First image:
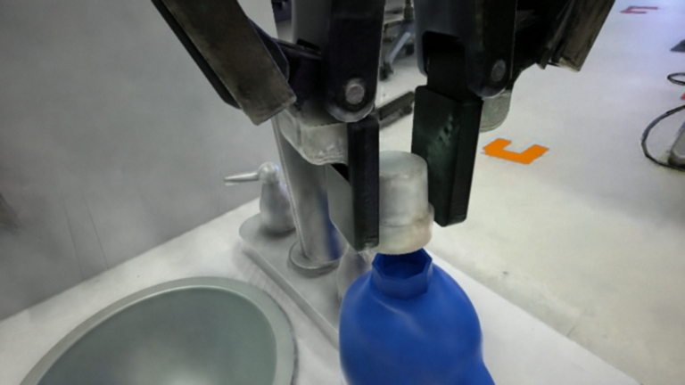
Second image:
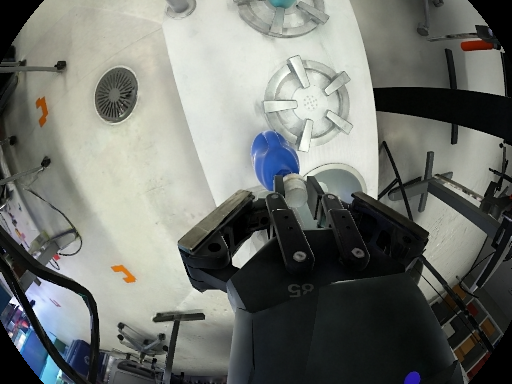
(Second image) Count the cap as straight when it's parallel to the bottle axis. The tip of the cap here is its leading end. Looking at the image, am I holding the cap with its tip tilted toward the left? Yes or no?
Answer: No
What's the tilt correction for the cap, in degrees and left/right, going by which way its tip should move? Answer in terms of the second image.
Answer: 8° left
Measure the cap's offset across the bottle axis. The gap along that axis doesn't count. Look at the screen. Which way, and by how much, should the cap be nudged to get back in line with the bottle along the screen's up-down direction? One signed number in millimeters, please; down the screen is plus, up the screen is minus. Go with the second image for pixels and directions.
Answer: +0.8 mm
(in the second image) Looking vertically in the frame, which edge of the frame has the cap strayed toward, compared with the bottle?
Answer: The top edge
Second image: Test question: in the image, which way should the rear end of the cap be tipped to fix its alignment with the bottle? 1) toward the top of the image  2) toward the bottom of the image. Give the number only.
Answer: 1
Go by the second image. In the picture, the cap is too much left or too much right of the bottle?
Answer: Too much right
